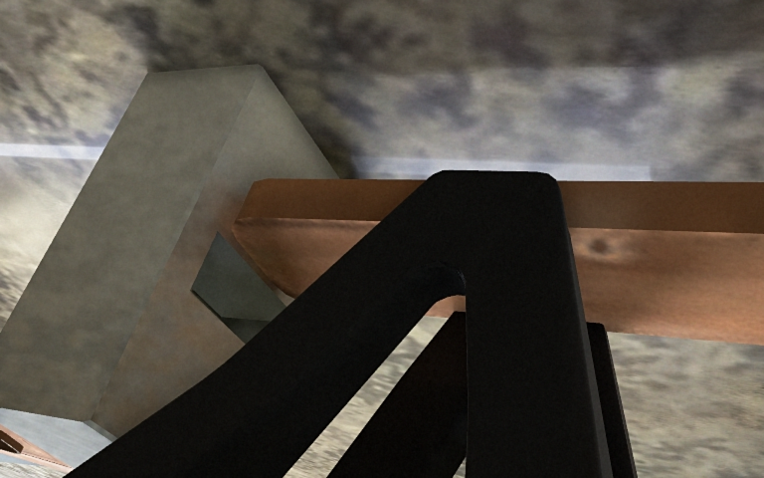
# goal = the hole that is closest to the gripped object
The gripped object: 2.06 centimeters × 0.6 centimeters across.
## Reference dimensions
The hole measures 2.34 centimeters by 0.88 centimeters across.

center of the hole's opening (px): [251, 308]
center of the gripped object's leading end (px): [264, 244]
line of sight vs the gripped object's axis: 54°
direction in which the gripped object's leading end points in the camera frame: [-0.88, -0.04, 0.48]
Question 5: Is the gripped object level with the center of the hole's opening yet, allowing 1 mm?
yes
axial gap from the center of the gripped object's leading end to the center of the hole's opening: 0 mm
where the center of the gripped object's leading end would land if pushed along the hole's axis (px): [262, 244]
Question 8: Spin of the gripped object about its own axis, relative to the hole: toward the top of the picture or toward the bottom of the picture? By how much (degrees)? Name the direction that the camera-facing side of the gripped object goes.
up, 1°
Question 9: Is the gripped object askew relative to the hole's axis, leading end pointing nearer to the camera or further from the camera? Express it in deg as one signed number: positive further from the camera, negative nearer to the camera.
0
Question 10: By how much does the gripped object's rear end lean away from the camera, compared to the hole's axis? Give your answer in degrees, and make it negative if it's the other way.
0
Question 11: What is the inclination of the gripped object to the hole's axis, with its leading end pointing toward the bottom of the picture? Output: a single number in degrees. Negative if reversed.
-1
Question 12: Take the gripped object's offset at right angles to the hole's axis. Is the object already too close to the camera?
No
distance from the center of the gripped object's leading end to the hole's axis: 9 mm
